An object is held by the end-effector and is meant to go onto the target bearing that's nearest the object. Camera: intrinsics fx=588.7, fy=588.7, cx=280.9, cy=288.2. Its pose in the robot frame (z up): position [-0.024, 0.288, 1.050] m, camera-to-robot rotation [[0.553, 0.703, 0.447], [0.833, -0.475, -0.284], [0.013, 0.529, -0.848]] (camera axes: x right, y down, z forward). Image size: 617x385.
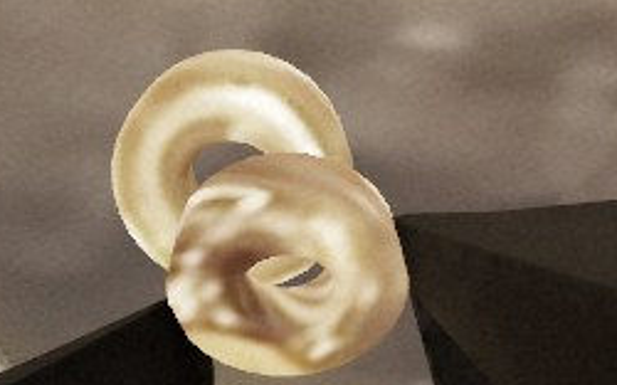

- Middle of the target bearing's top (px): x=234, y=188
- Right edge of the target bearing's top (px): x=354, y=194
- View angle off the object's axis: 36°

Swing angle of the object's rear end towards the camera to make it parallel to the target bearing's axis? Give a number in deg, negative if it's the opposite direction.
8
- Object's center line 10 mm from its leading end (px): x=287, y=295

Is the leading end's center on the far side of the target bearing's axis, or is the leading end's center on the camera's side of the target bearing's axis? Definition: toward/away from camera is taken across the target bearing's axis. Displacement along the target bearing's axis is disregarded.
Far side

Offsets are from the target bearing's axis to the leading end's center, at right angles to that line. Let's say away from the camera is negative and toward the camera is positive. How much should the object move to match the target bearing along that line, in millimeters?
+5.2 mm

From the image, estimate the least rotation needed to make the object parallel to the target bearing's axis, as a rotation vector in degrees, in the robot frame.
[-4, -7, 0]

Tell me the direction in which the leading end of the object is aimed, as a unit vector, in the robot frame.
[-0.12, 0.07, -0.99]
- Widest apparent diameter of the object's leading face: 221 px
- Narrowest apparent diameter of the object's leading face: 179 px
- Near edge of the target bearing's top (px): x=236, y=61
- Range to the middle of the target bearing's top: 9.9 cm
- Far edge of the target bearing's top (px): x=231, y=291

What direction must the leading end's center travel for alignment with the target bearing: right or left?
Left
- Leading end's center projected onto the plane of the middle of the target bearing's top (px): x=284, y=219
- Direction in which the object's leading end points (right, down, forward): [-0.02, -0.64, 0.77]

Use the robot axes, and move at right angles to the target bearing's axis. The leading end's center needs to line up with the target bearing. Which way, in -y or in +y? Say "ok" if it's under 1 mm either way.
-y
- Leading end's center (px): x=285, y=252
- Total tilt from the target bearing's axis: 8°
